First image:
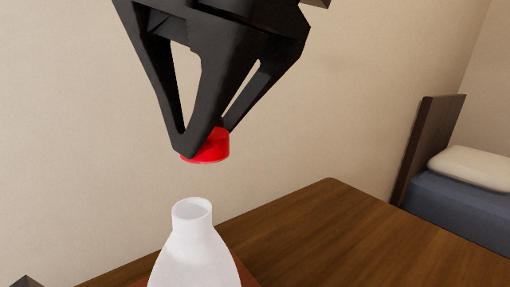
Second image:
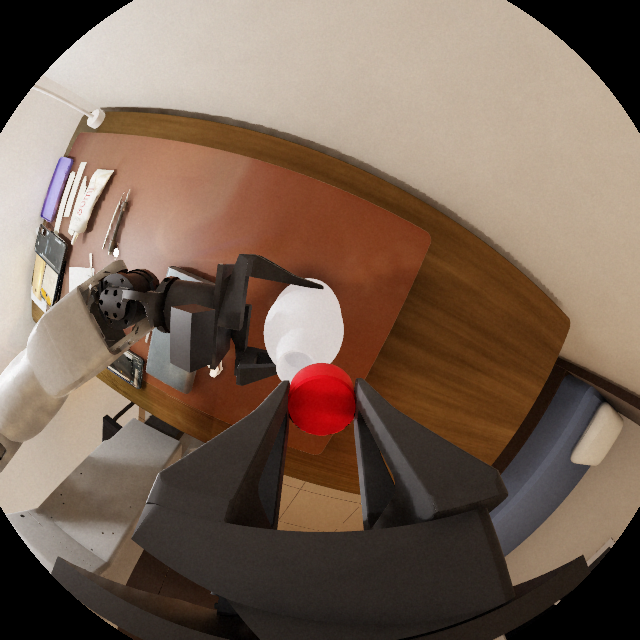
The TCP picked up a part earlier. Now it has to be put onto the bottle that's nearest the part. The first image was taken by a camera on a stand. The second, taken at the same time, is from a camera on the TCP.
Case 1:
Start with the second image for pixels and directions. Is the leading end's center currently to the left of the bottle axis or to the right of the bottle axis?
right
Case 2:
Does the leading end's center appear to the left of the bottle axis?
no
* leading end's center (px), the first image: (205, 154)
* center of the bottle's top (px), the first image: (192, 207)
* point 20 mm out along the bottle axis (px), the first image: (191, 179)
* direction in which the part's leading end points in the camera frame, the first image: [-0.04, 0.95, 0.32]
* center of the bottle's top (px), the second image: (296, 369)
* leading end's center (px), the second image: (321, 392)
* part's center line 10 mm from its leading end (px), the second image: (321, 402)
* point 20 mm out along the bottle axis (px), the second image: (293, 383)
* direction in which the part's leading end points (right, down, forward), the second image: [-0.01, -0.18, 0.98]
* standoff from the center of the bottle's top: 31.7 mm
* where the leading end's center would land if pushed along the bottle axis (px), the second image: (320, 367)
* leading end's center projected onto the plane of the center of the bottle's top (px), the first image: (206, 196)
